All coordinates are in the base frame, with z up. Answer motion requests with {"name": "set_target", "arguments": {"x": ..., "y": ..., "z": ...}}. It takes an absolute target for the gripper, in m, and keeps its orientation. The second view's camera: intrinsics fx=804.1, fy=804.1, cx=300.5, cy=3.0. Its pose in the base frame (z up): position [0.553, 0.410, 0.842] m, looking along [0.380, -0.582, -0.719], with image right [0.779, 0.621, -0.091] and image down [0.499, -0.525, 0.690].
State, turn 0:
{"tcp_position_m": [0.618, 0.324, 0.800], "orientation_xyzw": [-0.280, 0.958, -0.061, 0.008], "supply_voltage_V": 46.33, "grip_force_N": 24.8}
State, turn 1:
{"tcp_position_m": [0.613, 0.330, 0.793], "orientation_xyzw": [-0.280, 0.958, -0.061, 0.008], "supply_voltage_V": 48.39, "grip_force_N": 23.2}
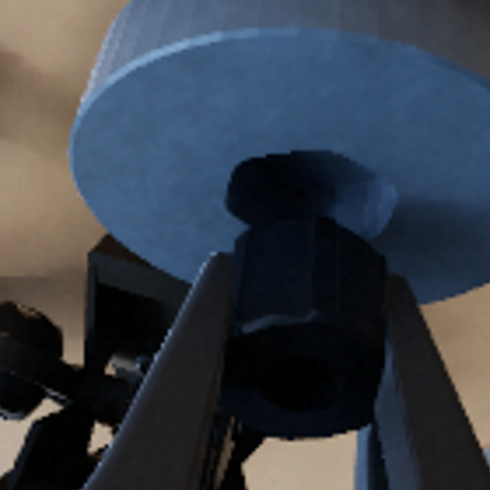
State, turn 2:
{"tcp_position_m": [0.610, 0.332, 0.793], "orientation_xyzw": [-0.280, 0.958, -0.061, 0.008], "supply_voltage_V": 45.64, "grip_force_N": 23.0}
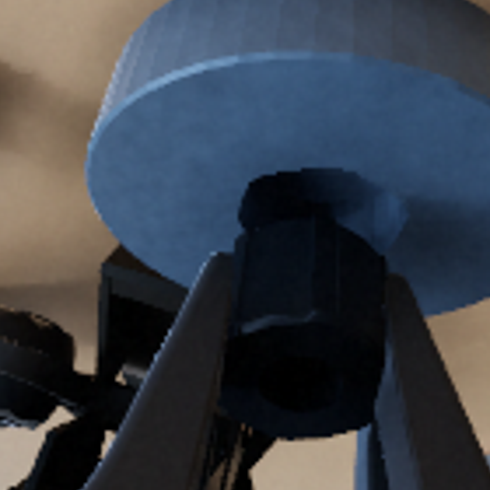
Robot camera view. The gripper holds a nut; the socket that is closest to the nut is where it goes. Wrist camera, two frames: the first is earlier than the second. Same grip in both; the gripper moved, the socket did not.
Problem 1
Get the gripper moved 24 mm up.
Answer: {"name": "set_target", "arguments": {"x": 0.610, "y": 0.332, "z": 0.817}}
